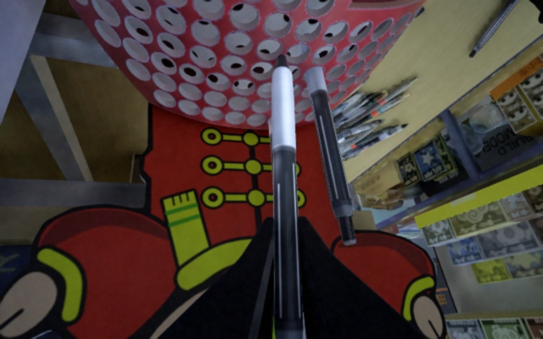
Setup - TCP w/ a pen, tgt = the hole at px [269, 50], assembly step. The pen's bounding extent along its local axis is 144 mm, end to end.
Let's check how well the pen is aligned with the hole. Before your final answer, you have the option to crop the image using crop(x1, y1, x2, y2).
crop(230, 20, 330, 120)
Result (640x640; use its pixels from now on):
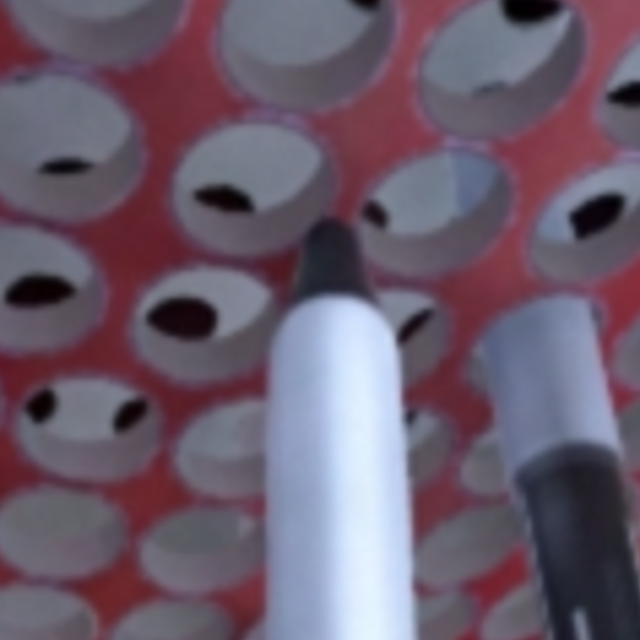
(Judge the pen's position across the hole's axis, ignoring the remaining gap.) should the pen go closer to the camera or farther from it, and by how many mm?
closer to the camera, 2.7 mm
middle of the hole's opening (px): (251, 191)
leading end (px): (330, 228)
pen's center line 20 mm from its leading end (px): (335, 417)
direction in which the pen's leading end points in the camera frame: [0.00, -0.90, 0.43]
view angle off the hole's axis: 41 degrees
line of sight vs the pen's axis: 43 degrees
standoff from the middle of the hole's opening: 2.9 mm
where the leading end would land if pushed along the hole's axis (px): (325, 203)
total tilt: 6 degrees
